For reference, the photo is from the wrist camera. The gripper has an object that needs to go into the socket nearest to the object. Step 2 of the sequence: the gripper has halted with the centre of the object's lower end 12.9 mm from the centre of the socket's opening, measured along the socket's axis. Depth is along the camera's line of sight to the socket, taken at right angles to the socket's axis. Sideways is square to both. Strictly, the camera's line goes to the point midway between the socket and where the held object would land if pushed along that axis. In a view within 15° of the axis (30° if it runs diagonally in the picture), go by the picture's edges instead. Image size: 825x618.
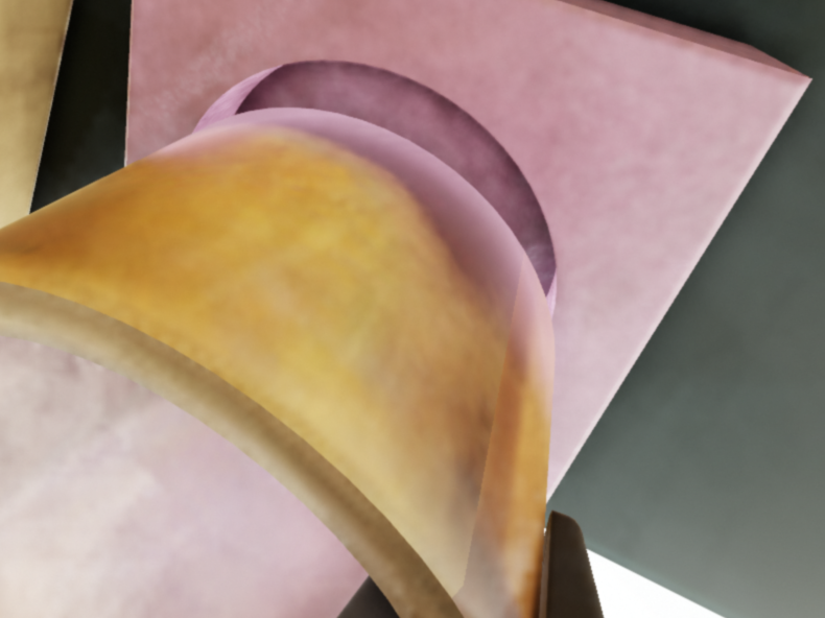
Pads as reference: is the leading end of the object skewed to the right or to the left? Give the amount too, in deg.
3° left

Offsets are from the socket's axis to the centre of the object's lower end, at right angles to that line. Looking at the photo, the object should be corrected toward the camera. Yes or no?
Yes

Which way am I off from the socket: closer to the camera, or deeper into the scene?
Deeper into the scene.

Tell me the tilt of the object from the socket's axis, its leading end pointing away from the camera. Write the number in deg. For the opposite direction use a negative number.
-1
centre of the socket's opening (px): [345, 260]
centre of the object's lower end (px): [325, 317]
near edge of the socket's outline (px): [455, 103]
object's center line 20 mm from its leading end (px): [268, 400]
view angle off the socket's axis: 41°
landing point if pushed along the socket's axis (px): [352, 278]
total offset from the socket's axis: 4.4 mm
